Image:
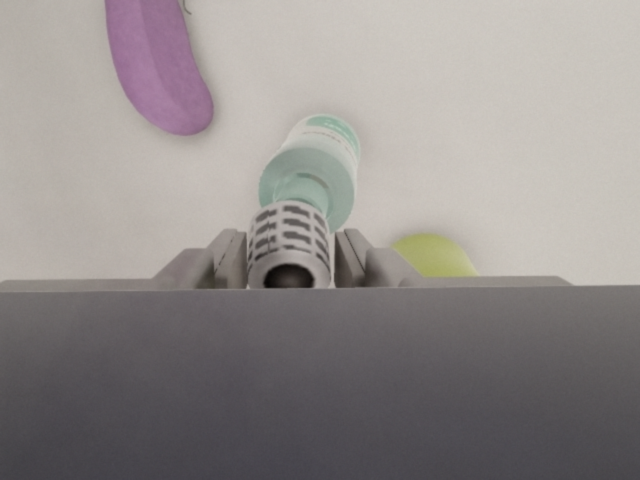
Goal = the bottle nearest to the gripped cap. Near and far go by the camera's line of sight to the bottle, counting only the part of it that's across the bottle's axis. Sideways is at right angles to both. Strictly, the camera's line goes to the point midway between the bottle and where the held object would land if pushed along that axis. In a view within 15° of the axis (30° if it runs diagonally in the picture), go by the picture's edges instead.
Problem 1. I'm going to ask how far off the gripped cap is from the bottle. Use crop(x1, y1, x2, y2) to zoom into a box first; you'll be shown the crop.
crop(210, 160, 360, 310)
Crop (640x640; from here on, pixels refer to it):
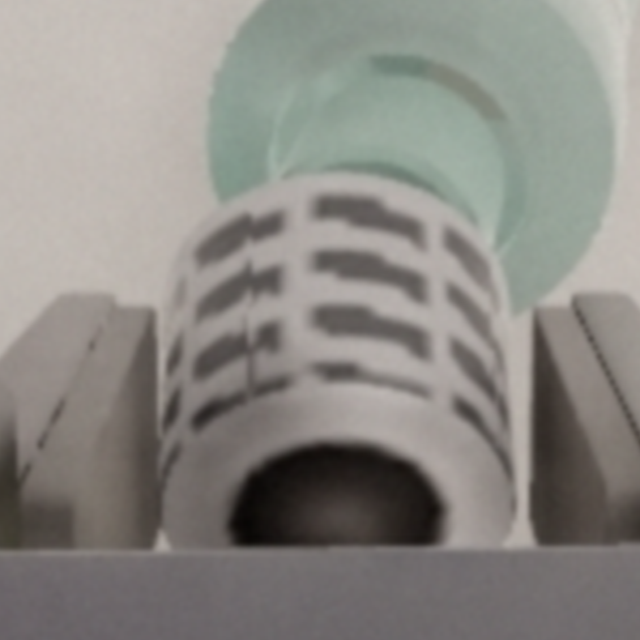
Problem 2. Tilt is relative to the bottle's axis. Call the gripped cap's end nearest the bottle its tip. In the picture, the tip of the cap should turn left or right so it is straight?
right
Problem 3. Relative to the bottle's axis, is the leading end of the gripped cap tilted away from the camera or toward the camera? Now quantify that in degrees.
toward, 13.2 degrees
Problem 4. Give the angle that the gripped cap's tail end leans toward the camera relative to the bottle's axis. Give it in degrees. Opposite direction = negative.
-13.2
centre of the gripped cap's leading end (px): (336, 313)
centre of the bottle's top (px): (367, 257)
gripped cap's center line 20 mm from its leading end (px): (337, 488)
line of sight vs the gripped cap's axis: 39.0 degrees
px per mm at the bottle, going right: 11.9
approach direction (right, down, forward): [0.09, -0.39, 0.92]
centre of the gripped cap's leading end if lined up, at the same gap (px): (347, 310)
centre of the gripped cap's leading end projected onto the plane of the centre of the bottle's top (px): (357, 260)
